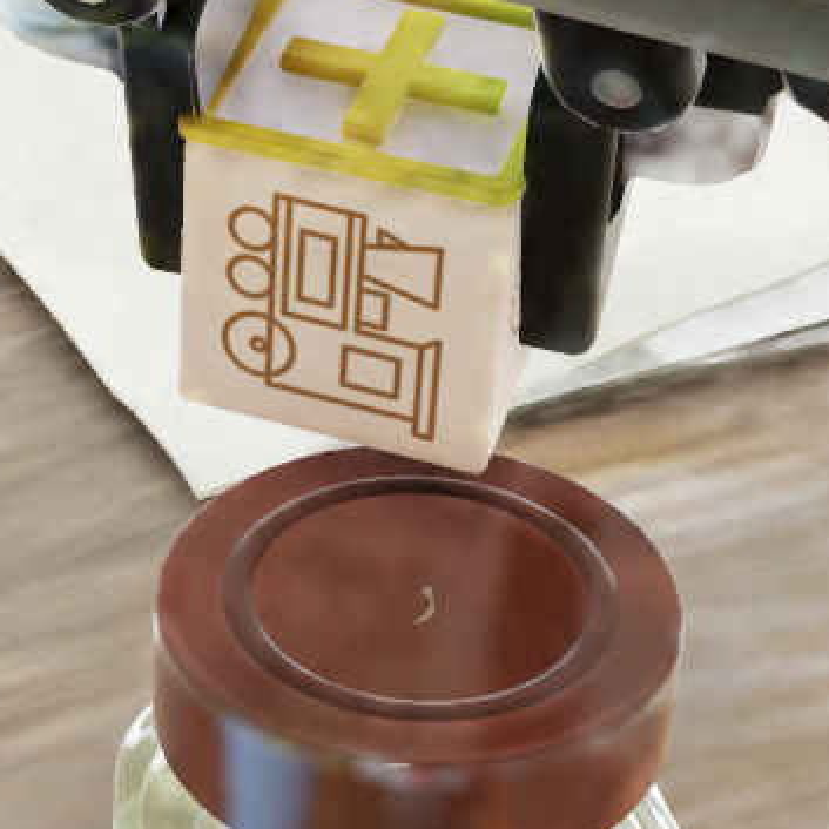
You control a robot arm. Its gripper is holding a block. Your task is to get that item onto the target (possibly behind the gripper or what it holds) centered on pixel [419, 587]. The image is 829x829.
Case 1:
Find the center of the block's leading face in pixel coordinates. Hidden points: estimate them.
(371, 343)
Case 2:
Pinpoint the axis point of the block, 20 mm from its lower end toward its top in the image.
(388, 163)
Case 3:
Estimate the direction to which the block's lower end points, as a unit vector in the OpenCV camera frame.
[-0.09, 0.77, 0.64]
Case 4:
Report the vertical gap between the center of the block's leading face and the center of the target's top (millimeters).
4.7
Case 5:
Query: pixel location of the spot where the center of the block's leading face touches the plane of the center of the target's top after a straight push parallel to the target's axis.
(368, 386)
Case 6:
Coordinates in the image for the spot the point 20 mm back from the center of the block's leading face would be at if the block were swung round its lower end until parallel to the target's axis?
(383, 150)
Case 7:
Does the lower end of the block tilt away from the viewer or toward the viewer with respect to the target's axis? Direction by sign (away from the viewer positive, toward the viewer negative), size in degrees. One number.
5
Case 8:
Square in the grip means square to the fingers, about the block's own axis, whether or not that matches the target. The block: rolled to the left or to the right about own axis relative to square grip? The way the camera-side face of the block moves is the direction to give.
left
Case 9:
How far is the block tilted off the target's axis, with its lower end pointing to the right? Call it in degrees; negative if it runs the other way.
-1
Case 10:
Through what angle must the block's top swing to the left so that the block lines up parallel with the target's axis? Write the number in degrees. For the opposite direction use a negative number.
1
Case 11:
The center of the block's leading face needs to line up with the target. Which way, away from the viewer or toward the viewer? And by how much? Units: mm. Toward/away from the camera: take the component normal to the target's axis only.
29.7 mm toward
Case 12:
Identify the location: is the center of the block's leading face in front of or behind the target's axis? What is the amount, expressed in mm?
29.7 mm behind
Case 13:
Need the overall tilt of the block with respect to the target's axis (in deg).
6
